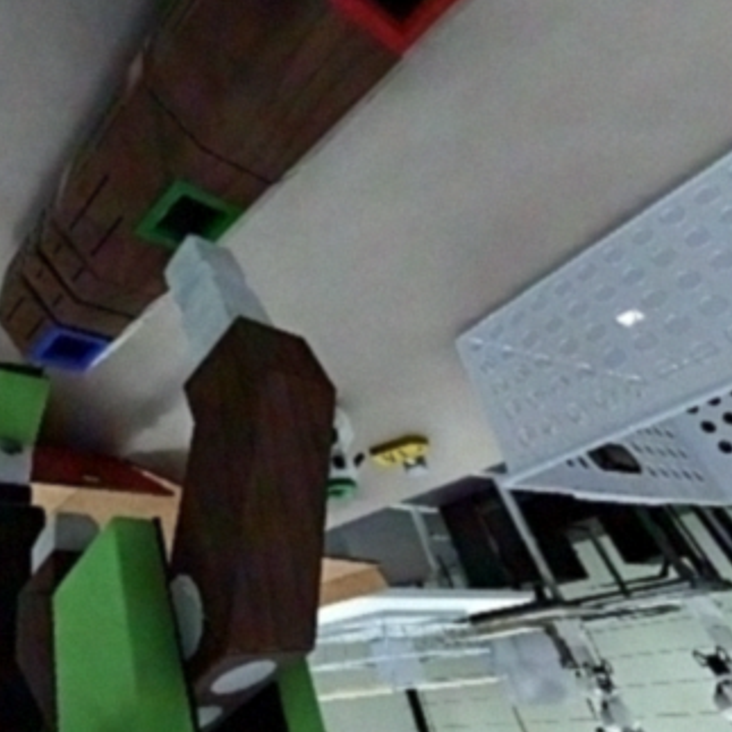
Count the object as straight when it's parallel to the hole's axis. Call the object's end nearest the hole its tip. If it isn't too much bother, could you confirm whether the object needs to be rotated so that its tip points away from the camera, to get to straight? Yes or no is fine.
No
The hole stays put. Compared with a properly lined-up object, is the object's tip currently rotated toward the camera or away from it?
The tip is rotated 12° away from the camera.
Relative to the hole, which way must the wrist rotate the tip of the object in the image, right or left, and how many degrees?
Right, 11 degrees
